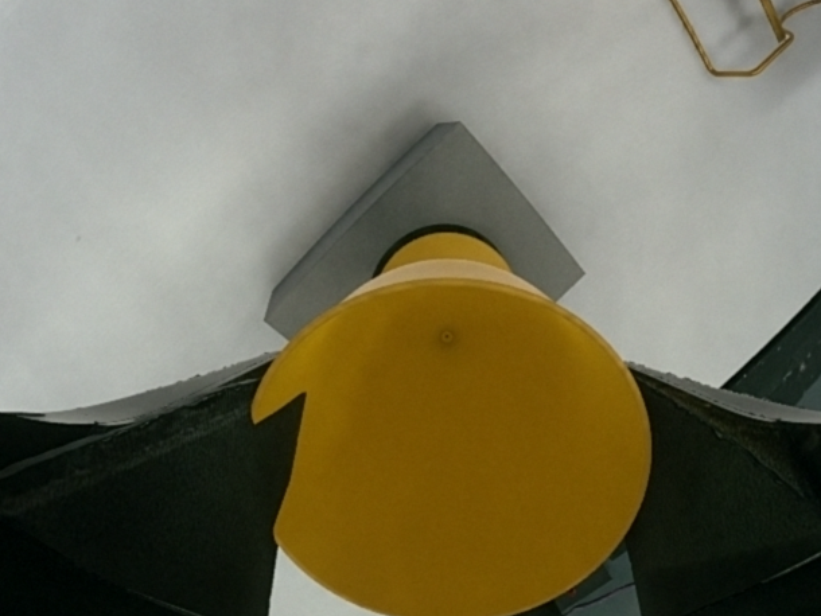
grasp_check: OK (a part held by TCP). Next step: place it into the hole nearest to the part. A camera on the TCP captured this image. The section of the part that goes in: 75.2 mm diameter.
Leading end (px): [446, 305]
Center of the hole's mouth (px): [441, 295]
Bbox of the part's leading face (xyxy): [374, 232, 518, 373]
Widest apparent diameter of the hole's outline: 145 px
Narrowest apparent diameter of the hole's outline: 132 px
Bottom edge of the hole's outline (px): [442, 360]
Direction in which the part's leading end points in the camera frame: [-0.03, -0.28, 0.96]
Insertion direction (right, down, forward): [-0.27, -0.40, 0.88]
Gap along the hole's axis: 15.2 mm
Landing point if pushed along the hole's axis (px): [440, 295]
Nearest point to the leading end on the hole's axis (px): [448, 305]
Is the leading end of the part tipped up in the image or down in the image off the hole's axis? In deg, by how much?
8° down
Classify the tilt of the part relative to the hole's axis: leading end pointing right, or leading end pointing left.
Right
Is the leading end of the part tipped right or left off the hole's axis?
Right
